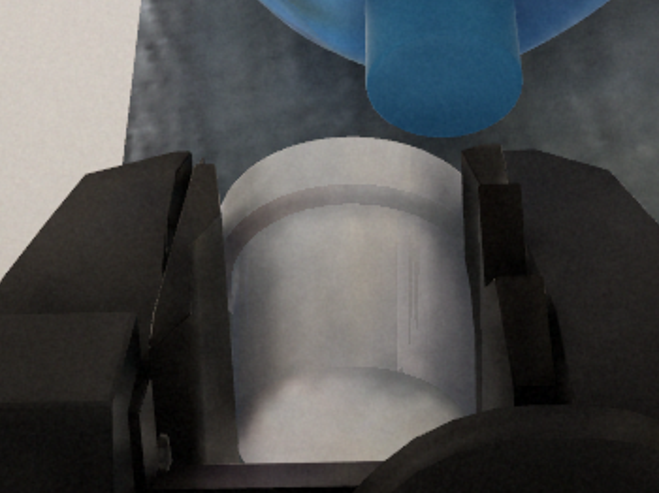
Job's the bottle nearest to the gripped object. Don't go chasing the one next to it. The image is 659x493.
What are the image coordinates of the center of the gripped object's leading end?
[352, 229]
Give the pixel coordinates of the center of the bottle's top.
[444, 88]
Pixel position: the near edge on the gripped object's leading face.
[346, 133]
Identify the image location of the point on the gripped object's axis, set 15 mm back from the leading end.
[353, 361]
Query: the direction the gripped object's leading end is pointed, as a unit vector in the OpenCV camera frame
[0.05, -0.63, 0.77]
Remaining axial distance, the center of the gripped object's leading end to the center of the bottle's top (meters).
0.015 m
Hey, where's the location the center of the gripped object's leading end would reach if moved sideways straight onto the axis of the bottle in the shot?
[451, 212]
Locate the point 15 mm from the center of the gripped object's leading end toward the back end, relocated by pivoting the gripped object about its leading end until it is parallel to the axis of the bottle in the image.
[353, 368]
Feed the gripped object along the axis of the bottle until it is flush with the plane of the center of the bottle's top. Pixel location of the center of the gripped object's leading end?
[352, 106]
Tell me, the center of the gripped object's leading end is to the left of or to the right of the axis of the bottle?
Left
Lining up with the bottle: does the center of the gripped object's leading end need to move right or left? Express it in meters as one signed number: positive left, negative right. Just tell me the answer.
-0.009
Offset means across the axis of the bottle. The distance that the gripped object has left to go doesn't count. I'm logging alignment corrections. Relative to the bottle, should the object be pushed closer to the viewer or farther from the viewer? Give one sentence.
It should be pushed closer to the viewer.
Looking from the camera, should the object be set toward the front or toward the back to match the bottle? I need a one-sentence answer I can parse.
It should be set toward the front.
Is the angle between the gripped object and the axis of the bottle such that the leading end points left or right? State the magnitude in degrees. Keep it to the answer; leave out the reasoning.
0 degrees
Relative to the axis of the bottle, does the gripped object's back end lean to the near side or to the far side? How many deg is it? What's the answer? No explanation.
4 degrees to the near side
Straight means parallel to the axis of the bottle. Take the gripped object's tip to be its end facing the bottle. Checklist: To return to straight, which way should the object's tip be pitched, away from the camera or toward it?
The tip should be pitched 4° toward the camera.
